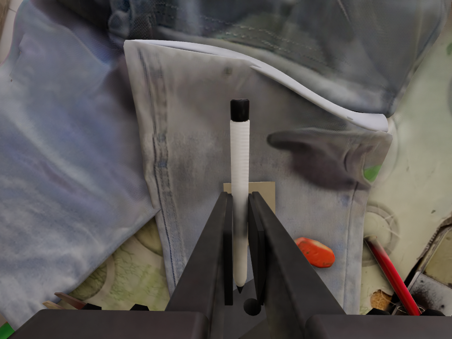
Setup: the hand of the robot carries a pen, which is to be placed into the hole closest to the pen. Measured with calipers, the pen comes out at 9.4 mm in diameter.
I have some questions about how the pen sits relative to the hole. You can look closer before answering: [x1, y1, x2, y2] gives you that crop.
[190, 239, 290, 339]
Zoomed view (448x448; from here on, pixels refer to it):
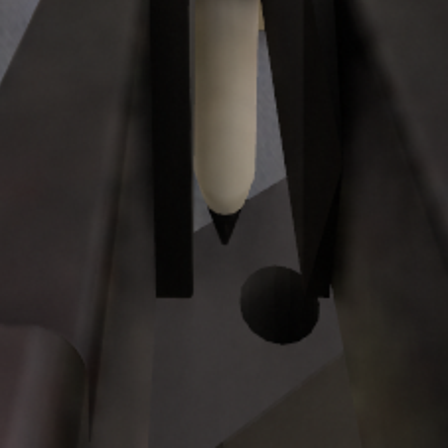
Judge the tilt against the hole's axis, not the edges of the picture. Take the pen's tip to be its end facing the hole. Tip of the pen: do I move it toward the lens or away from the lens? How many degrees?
Toward the lens, 3°
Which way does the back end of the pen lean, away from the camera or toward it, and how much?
Toward the camera, 3 degrees.
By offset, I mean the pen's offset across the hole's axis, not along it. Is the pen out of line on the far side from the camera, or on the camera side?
On the far side from the camera, 6.2 mm.
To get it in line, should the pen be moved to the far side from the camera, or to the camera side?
To the camera side, 6.2 mm.
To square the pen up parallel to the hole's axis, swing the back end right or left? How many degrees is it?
0°
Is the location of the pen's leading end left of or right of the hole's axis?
left
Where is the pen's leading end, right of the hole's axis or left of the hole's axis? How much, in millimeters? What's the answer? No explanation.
left, 8.9 mm
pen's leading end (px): [224, 245]
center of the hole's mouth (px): [279, 303]
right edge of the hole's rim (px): [319, 307]
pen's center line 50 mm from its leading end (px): [224, 10]
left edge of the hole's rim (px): [238, 299]
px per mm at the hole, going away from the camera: 6.2
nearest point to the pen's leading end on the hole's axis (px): [279, 286]
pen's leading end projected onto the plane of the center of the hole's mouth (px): [224, 262]
